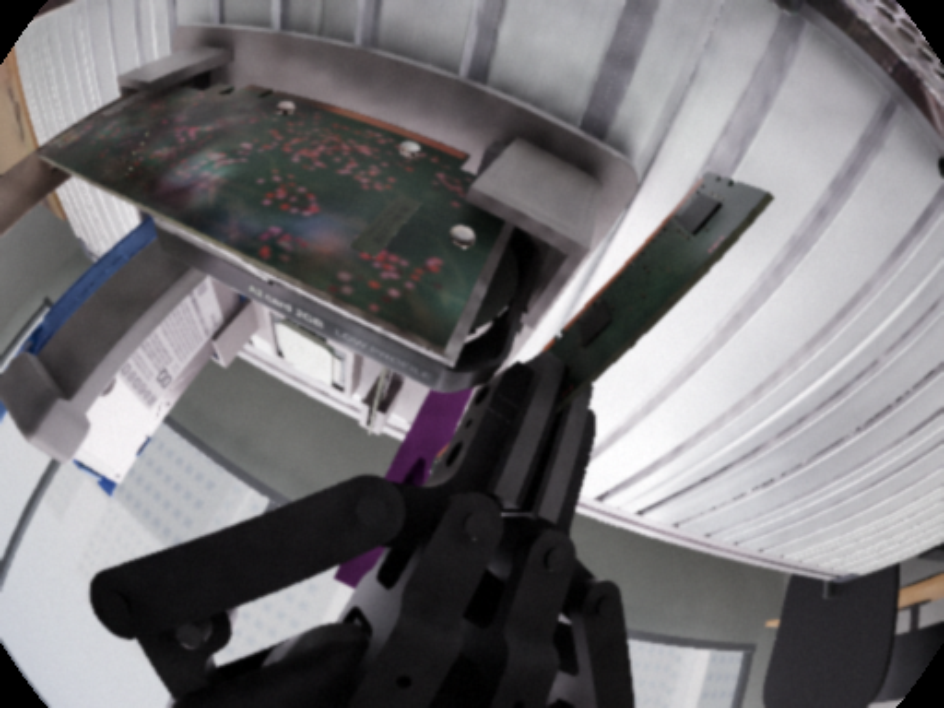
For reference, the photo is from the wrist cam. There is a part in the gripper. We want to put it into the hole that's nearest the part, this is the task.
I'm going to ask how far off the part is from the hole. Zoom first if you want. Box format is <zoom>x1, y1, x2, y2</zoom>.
<zoom>300, 220, 670, 590</zoom>
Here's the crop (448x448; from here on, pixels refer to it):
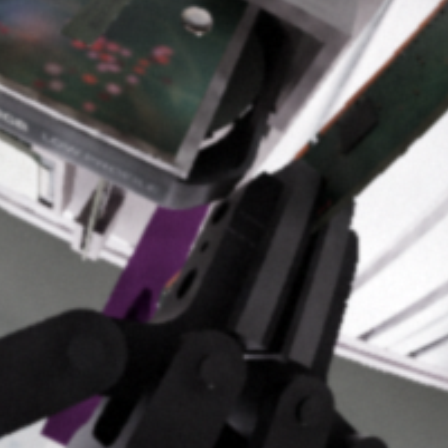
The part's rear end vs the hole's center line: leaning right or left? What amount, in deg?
Right, 16°
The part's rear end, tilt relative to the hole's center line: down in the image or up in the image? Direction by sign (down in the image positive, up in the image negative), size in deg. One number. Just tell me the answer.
-15
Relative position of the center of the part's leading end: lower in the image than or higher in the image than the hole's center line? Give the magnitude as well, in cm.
Lower, 0.38 cm
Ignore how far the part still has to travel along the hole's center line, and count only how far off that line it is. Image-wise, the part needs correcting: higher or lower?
Higher
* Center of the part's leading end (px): (153, 325)
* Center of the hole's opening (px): (130, 330)
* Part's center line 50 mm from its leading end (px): (254, 233)
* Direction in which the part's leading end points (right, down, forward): [-0.55, 0.65, 0.53]
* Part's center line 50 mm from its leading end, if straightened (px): (203, 274)
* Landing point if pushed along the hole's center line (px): (137, 340)
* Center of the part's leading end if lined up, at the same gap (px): (144, 312)
